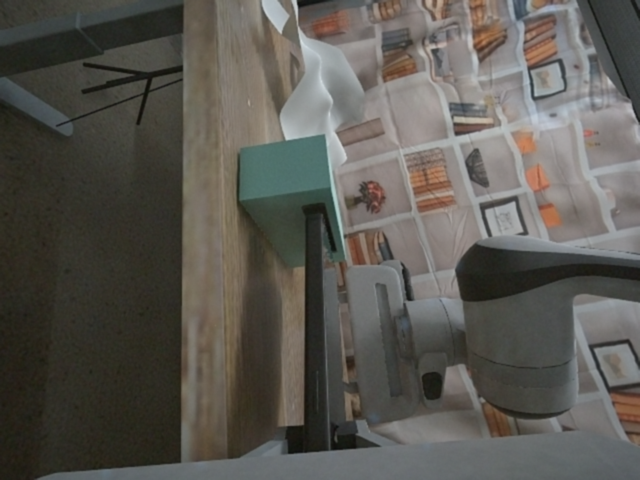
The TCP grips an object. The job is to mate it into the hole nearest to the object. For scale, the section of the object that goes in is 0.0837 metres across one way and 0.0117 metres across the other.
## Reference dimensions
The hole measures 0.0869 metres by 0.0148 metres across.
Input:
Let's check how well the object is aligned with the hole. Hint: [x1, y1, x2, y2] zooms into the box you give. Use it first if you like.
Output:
[130, 90, 510, 470]
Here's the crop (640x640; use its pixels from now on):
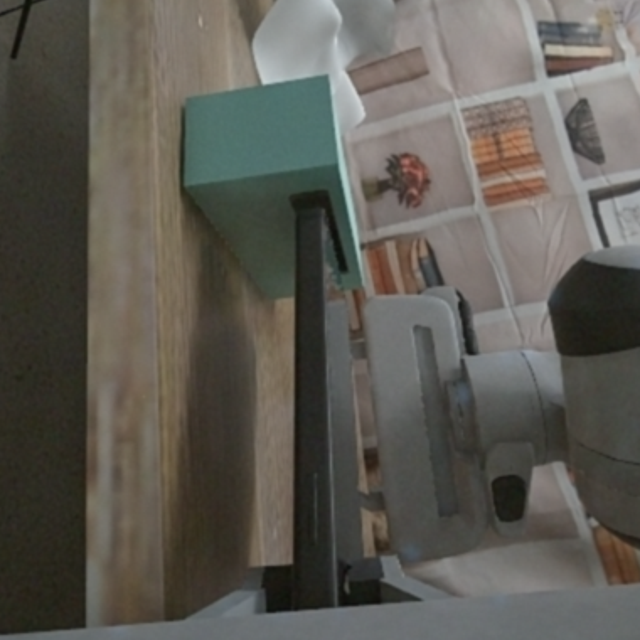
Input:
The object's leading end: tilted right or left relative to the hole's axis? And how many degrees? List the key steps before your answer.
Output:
Leading end at (324, 259)
50 mm back along its center line: (328, 359)
If it were straight, that would be at (335, 368)
The difference has a component of 5.7 px left
At about 2.43 px/mm, that's 5.7 / 2.43 = 2.3 mm
Its tail end leans asin(2.3 / 50) = 3° that way, so its leading end points right
So: right, 3°
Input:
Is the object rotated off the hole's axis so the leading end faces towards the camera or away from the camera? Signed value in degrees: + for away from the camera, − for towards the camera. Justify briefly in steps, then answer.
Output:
If it were straight, the object would be seen about 68° from end-on
It's seen about 53° from end-on
Its tail end leans 68 - 53 = 15° towards the camera, so its leading end points away from the camera
So: 15
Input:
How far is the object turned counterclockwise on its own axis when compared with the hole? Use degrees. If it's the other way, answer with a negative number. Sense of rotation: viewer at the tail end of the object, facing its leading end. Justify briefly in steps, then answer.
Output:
Across its leading end, its midline runs from (312, 261) to (337, 258)
Matched to the hole, that would run from (312, 261) to (337, 258)
So it's rolled about 0°
So: 0
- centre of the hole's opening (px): (323, 240)
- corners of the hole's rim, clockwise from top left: (290, 199), (327, 194), (347, 271), (320, 274)
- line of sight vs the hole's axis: 66°
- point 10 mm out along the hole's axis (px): (325, 260)
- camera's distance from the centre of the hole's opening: 25.3 cm
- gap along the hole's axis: 10.8 mm
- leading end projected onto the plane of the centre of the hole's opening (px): (322, 238)
